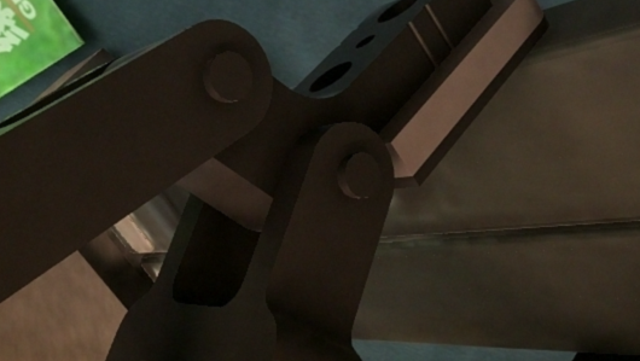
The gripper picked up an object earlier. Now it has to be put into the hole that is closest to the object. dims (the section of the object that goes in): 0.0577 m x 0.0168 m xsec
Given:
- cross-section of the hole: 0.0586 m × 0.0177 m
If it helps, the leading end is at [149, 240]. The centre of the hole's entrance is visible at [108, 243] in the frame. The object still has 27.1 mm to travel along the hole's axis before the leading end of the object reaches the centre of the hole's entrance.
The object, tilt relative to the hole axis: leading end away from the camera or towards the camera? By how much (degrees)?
4 deg towards

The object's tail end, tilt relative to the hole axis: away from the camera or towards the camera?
Away
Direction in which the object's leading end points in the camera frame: [-0.60, 0.13, 0.79]
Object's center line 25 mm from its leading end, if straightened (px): [194, 235]
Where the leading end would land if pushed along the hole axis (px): [109, 244]
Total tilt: 4 deg
